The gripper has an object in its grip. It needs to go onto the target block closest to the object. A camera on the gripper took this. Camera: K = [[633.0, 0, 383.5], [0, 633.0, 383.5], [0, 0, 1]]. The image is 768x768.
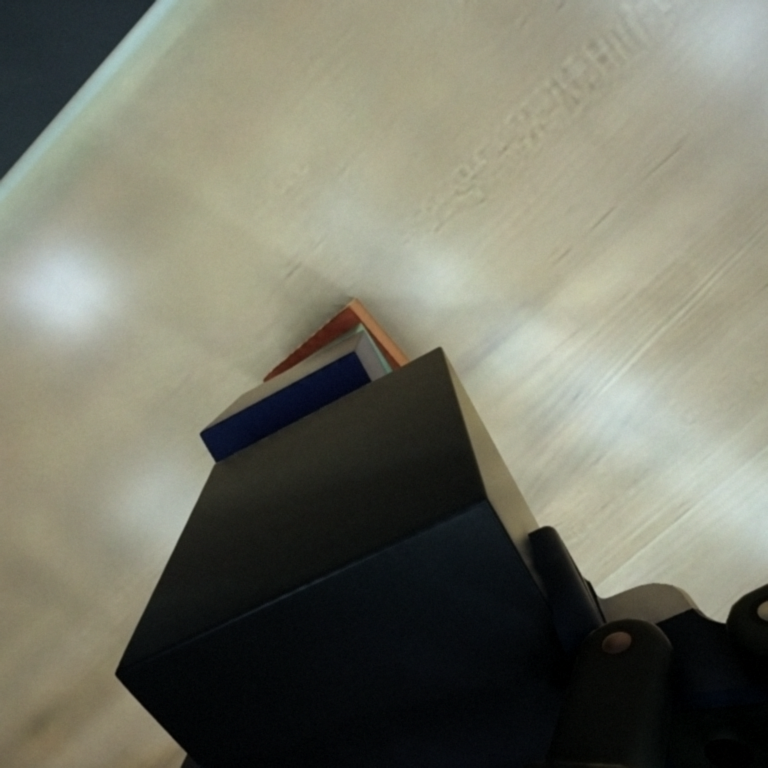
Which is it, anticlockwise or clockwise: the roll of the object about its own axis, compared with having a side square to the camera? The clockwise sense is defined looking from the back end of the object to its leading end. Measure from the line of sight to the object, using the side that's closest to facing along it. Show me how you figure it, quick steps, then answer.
Across its leading end, its midline runs from [281, 555] to [498, 450]
Square to the camera, that would run from [262, 509] to [509, 499]
So it's rolled about 27° anticlockwise
Answer: anticlockwise
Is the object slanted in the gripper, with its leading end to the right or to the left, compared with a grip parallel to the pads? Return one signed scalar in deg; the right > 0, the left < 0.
0
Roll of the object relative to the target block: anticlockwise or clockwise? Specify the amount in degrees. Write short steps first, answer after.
Across its leading end, its midline runs from [281, 555] to [498, 450]
Matched to the target block, that would run from [280, 554] to [499, 451]
So it's rolled about 1° anticlockwise
Answer: anticlockwise, 1°
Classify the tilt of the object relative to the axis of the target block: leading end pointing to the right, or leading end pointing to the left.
left
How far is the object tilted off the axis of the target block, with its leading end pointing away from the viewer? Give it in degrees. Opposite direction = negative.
-10
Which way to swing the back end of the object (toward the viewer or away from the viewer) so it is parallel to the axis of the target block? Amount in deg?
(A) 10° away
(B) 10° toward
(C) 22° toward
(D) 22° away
B
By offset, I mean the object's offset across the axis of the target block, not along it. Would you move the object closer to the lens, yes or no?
Yes
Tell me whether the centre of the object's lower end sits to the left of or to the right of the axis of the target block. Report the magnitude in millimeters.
right, 19.8 mm
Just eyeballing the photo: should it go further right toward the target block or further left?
It should go further left.
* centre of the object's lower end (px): [386, 504]
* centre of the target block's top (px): [319, 469]
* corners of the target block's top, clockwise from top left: [195, 433], [355, 348], [440, 505], [285, 581]
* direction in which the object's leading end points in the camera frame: [-0.02, -0.37, 0.93]
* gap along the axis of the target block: 8.7 mm
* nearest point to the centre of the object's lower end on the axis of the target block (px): [315, 480]
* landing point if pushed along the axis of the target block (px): [386, 492]
